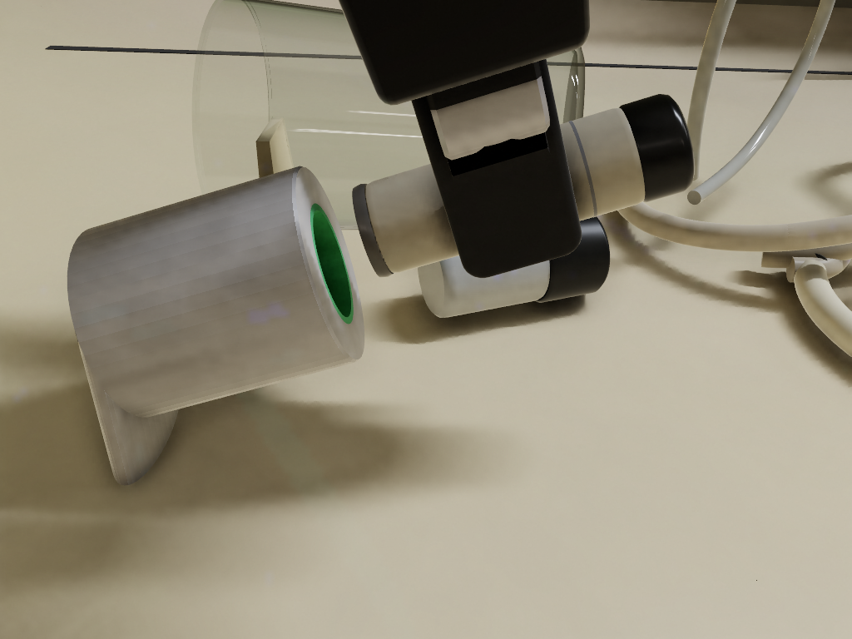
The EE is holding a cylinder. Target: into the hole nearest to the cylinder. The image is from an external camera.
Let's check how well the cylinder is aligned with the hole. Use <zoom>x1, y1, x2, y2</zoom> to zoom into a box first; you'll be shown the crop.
<zoom>180, 0, 710, 530</zoom>
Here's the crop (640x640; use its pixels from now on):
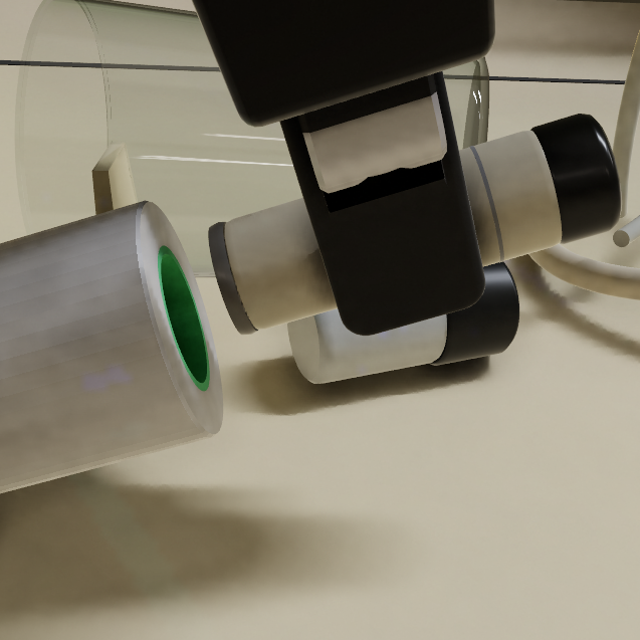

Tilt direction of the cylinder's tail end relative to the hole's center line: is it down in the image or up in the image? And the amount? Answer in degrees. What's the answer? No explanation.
Up, 1 deg

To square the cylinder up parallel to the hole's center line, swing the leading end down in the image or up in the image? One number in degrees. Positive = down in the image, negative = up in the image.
-1

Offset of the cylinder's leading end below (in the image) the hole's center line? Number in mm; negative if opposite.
-4.0

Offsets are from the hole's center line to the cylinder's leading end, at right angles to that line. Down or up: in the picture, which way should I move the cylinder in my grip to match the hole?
down

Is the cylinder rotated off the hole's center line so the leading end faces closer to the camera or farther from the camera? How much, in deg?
Farther, 1 deg

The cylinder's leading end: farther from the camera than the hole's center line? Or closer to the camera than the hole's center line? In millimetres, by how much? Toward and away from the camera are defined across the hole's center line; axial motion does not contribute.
Closer, 2.1 mm

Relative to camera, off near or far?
Near

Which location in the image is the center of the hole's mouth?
(185, 318)

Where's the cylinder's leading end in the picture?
(226, 281)

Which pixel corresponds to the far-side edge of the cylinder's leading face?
(235, 279)

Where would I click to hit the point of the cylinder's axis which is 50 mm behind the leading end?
(538, 189)

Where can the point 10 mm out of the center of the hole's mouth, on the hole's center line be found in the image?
(243, 302)

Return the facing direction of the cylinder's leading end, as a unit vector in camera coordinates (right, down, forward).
[-0.96, 0.26, 0.13]

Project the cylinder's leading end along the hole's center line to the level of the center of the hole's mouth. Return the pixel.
(175, 295)

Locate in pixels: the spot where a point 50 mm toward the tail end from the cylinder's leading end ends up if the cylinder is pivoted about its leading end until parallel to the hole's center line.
(538, 192)

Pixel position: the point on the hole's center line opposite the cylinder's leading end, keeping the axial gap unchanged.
(235, 304)

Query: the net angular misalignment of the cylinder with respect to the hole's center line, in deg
1 deg
